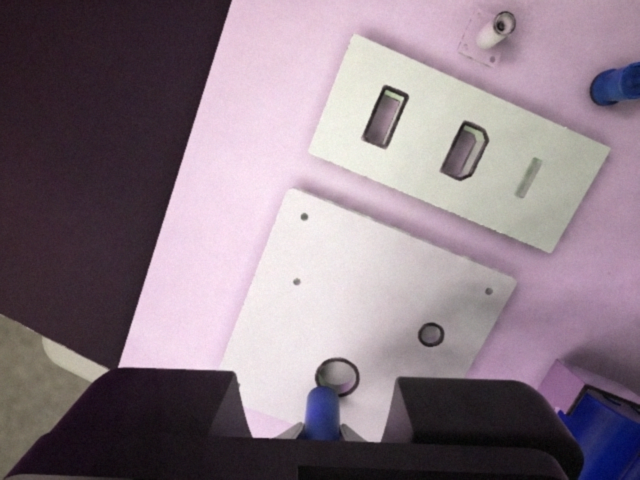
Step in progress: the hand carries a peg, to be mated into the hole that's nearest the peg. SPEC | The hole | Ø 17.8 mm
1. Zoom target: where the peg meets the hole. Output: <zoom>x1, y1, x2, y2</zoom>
<zoom>230, 330, 380, 480</zoom>
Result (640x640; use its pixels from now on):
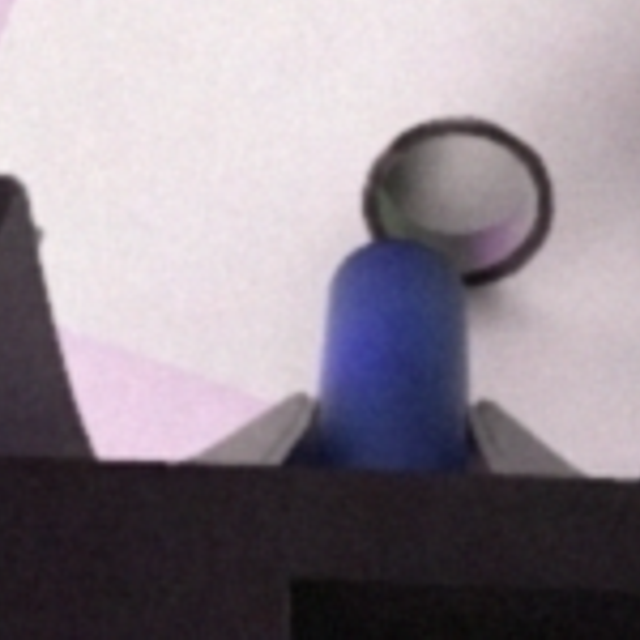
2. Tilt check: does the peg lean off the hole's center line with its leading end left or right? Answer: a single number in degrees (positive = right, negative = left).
1
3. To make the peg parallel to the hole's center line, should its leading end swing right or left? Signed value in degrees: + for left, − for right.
1
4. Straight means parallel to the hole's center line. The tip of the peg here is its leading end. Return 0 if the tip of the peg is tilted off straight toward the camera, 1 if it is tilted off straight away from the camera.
1
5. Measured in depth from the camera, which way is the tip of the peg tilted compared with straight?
Away from the camera
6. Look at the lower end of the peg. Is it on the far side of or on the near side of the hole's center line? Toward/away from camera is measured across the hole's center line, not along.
Far side
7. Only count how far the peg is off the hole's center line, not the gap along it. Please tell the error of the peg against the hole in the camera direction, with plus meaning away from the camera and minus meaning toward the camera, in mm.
+10.7 mm
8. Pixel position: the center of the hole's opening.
[457, 206]
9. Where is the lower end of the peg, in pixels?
[397, 299]
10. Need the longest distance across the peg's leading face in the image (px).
140 px
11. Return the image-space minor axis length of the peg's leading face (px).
127 px
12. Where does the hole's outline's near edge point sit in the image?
[456, 134]
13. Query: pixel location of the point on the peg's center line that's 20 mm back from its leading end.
[392, 421]
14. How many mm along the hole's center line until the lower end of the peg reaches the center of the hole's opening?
1.7 mm
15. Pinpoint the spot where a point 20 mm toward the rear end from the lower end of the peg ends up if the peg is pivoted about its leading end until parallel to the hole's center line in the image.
[396, 431]
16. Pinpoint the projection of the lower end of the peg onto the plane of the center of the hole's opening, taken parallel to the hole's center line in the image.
[397, 289]
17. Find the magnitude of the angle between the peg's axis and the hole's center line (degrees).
4 degrees
